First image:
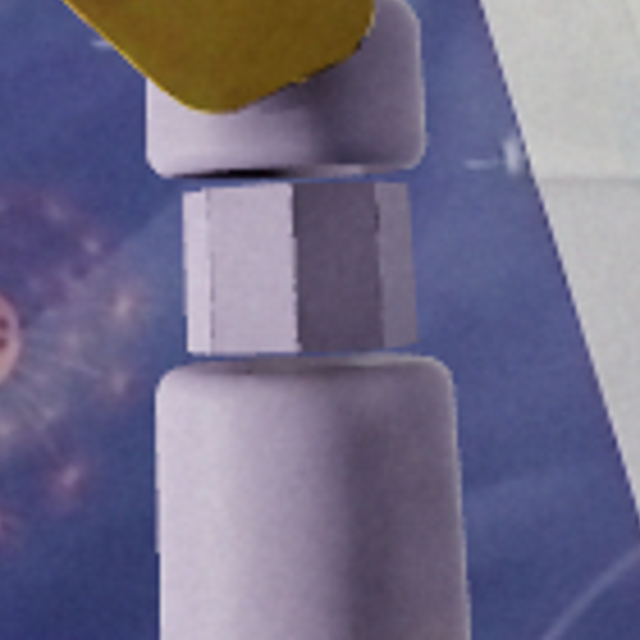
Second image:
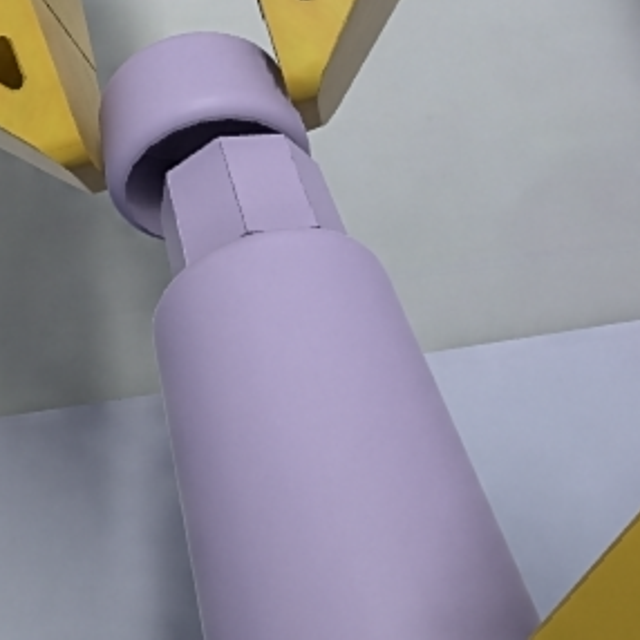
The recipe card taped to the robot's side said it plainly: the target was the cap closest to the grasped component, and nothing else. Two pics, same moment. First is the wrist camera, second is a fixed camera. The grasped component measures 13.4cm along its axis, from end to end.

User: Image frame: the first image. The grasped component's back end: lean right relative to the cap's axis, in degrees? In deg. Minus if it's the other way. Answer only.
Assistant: 0

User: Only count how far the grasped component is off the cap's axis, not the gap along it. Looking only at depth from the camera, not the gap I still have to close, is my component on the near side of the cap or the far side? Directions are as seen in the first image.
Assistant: It's on the near side.

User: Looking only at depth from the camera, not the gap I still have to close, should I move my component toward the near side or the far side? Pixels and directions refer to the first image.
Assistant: Toward the far side.

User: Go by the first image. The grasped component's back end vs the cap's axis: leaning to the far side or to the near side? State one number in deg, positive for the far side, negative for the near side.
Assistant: -1

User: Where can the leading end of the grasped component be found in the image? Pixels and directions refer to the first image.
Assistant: (295, 189)

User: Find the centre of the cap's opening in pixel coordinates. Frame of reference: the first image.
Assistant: (288, 172)

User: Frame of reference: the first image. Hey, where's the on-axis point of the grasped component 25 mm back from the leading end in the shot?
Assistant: (311, 552)

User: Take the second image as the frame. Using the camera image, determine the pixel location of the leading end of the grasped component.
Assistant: (238, 190)

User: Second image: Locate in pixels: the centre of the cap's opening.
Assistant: (213, 183)

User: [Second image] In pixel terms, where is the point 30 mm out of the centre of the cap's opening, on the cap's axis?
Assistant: (291, 488)

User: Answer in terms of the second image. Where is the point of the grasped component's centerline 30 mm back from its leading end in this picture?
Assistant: (334, 501)

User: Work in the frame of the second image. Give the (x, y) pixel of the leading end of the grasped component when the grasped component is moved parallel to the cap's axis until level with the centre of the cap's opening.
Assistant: (235, 180)

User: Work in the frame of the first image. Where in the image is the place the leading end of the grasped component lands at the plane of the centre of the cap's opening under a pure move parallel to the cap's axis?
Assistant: (294, 170)

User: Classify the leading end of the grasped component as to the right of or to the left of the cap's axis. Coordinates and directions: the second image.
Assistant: Right

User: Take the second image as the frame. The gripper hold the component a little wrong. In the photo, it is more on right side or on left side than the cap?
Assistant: Right side
